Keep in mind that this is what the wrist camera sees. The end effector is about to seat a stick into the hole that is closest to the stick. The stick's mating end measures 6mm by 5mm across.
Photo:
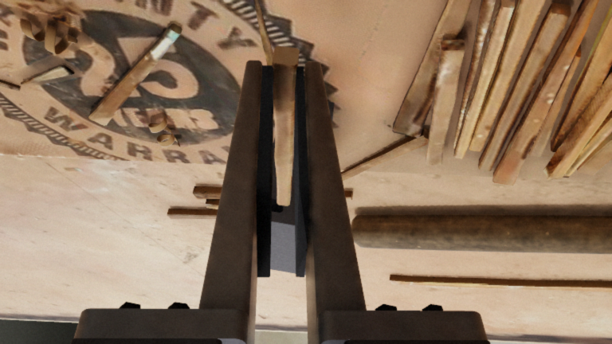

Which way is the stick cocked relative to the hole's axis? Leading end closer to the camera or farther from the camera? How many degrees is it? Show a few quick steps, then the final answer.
If it were straight, the stick would be seen about 26° from end-on
It's seen about 25° from end-on
Its tail end leans 26 - 25 = 1° closer to the camera, so its leading end points farther from the camera
Answer: 1° farther
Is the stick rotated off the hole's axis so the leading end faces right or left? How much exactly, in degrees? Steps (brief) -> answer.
Leading end at (283, 200)
50 mm back along its center line: (284, 133)
If it were straight, that would be at (282, 131)
The difference has a component of 1.7 px right
At about 3.18 px/mm, that's 1.7 / 3.18 = 0.5 mm
Its tail end leans asin(0.5 / 50) = 1° that way, so its leading end points left
Answer: 1° left
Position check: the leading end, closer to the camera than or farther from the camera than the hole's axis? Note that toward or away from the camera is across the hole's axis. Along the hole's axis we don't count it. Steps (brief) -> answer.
Leading end at (283, 200), hole at (275, 205)
Gap along the axis ≈ 20.7 mm
Pushed straight in, it lands at (284, 222)
Its miss has a component of 16.9 px closer to the camera
Scale that way ≈ 2.24 px/mm
Offset = 16.9 / 2.24 = 7.5 mm
Answer: closer
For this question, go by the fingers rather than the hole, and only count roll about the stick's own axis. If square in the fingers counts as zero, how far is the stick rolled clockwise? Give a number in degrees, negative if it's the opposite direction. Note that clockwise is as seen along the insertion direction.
9
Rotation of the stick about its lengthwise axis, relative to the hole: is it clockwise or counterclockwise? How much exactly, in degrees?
2° counterclockwise
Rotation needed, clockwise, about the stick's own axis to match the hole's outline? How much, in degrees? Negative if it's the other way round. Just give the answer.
2
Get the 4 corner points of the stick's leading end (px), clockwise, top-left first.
(278, 194), (291, 196), (289, 206), (276, 204)
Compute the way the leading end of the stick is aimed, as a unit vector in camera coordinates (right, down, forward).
[-0.03, 0.46, 0.89]
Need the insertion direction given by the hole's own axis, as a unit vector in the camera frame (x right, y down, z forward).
[-0.02, 0.47, 0.88]
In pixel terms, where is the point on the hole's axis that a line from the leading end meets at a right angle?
(274, 182)
